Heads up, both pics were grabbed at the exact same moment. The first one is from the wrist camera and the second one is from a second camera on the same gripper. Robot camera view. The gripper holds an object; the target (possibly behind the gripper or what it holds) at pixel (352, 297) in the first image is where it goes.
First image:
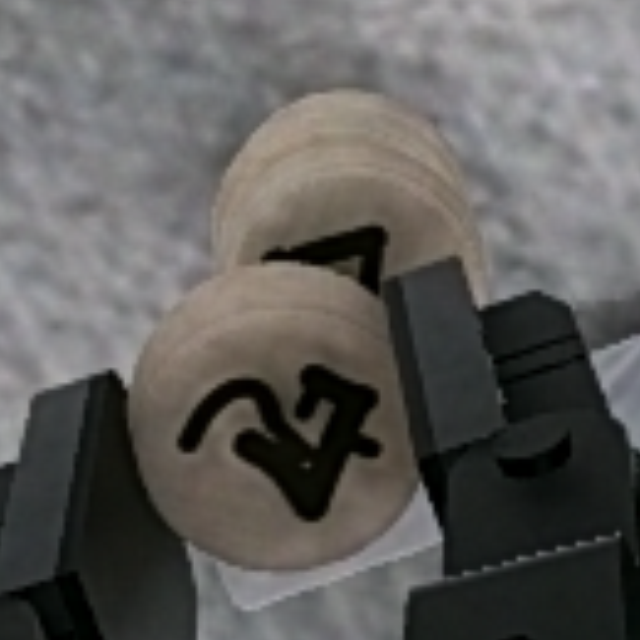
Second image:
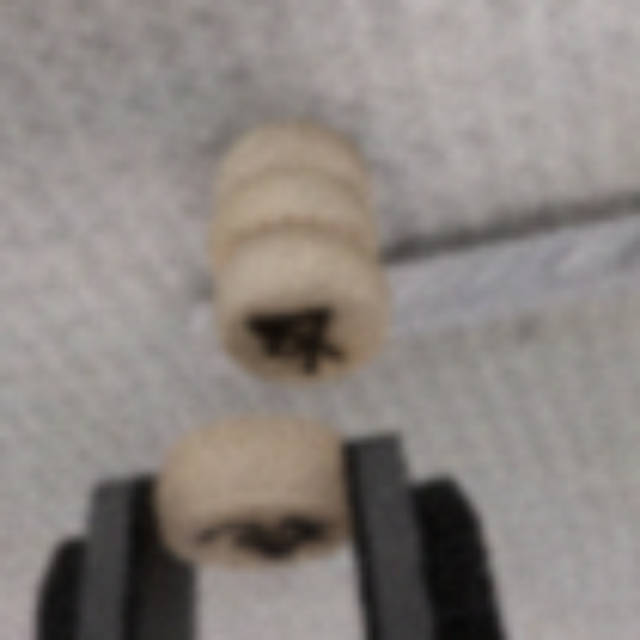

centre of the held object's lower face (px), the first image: (278, 384)
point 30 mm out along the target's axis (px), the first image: (359, 420)
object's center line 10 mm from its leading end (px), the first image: (282, 443)
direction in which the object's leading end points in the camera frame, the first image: [-0.01, -0.26, 0.97]
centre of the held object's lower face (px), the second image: (257, 452)
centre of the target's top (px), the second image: (304, 339)
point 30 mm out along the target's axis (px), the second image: (318, 549)
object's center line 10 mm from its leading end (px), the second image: (262, 531)
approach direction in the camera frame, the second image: [-0.04, -0.72, 0.69]
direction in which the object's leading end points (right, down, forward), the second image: [-0.07, -0.80, 0.59]
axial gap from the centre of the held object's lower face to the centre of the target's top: 16.3 mm
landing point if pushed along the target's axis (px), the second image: (255, 348)
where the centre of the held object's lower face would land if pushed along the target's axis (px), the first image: (280, 320)
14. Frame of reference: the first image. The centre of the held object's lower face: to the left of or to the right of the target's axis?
left
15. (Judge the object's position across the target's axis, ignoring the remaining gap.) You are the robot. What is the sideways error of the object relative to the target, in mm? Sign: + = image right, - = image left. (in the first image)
-6.6 mm
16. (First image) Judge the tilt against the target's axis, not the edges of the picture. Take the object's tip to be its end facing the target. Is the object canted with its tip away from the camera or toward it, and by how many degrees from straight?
Tip toward the camera, 7°
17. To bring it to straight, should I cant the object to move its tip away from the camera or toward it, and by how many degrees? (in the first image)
Tip away from the camera, 7°
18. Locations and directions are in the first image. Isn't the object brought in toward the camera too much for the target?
No
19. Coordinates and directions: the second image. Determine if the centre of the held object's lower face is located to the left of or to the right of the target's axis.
left
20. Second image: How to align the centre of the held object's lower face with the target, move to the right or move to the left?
right
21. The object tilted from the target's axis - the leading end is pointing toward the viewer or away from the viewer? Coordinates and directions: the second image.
toward
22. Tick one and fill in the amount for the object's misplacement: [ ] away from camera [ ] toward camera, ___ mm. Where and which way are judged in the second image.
Away from camera, 1.4 mm
